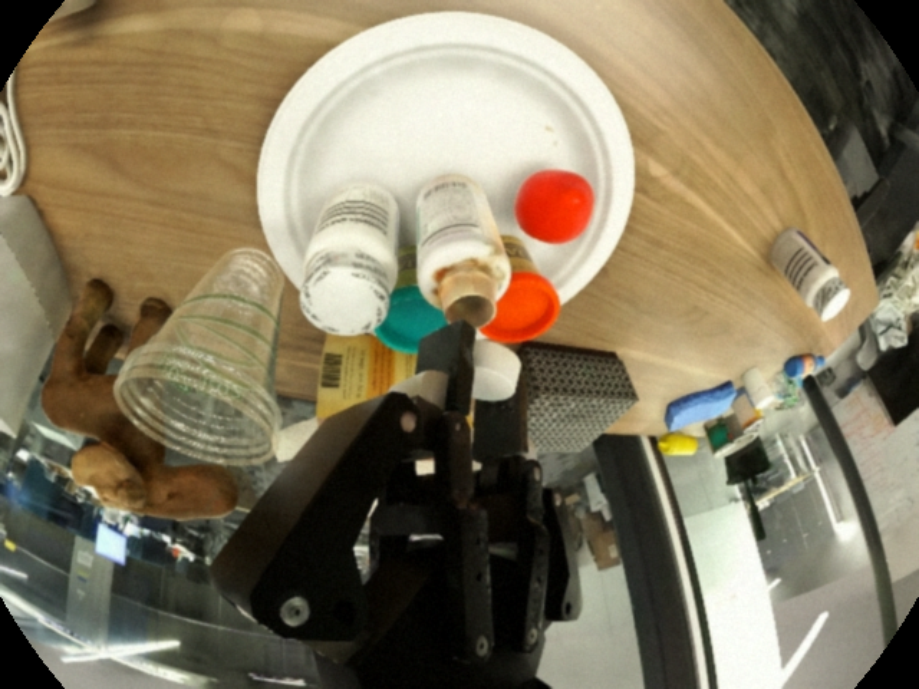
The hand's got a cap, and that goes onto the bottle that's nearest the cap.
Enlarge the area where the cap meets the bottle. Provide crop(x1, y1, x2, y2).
crop(410, 260, 580, 430)
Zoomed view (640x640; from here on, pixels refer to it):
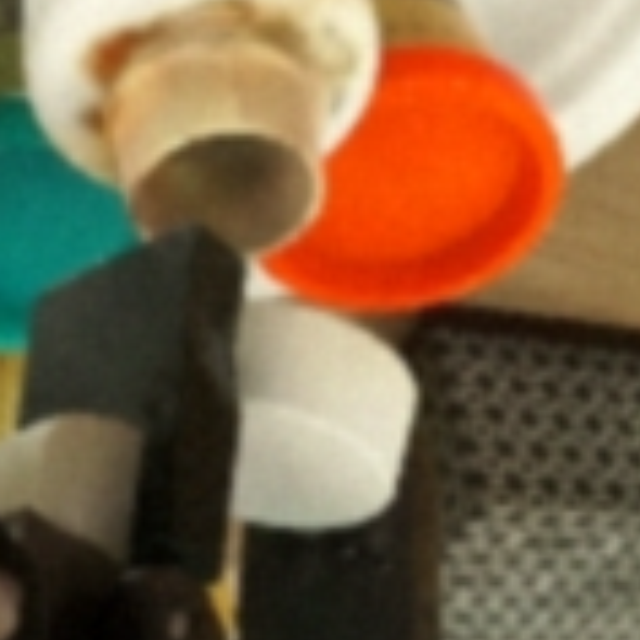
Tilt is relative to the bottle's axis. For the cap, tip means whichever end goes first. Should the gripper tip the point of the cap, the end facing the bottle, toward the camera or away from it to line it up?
Away from it
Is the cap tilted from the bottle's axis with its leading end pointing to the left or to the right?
Right
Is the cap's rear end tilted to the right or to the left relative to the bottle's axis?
Left
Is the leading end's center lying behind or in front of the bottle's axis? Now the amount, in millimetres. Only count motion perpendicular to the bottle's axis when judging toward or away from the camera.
6 mm behind
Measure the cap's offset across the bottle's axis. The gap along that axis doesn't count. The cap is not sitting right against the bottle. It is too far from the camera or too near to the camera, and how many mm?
Too far from the camera, by 6 mm.
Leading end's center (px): (282, 372)
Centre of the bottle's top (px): (226, 199)
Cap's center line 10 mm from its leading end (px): (261, 458)
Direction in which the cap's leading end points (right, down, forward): [0.24, -0.82, 0.51]
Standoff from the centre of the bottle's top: 20 mm
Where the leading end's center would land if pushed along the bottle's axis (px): (258, 233)
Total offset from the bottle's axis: 7 mm
